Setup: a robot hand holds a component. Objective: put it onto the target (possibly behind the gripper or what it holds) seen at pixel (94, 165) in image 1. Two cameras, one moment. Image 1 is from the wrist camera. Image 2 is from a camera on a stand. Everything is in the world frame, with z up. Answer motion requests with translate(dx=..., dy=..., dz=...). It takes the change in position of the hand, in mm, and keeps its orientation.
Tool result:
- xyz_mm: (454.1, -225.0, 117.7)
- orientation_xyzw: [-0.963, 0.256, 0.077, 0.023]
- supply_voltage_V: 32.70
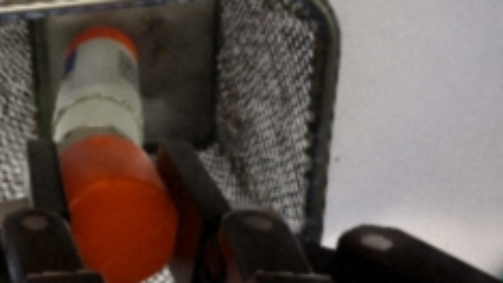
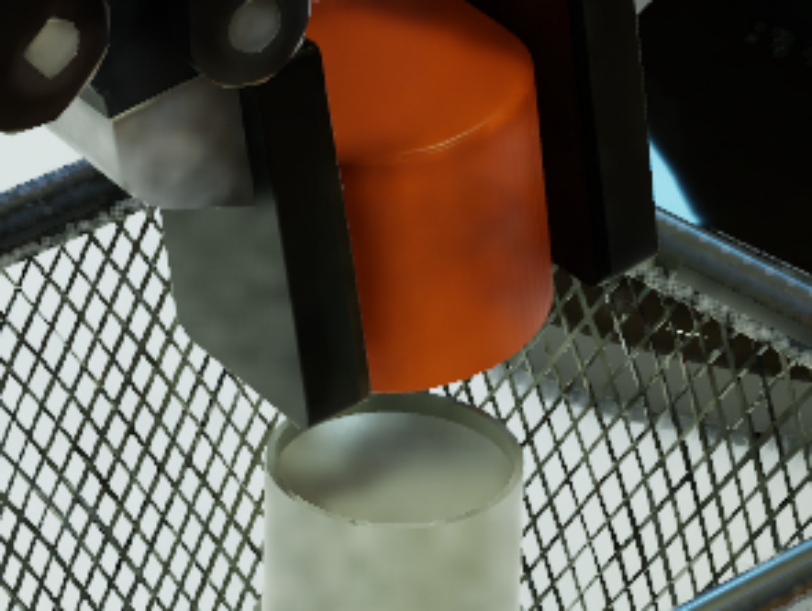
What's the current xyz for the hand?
(454.1, -225.0, 117.7)
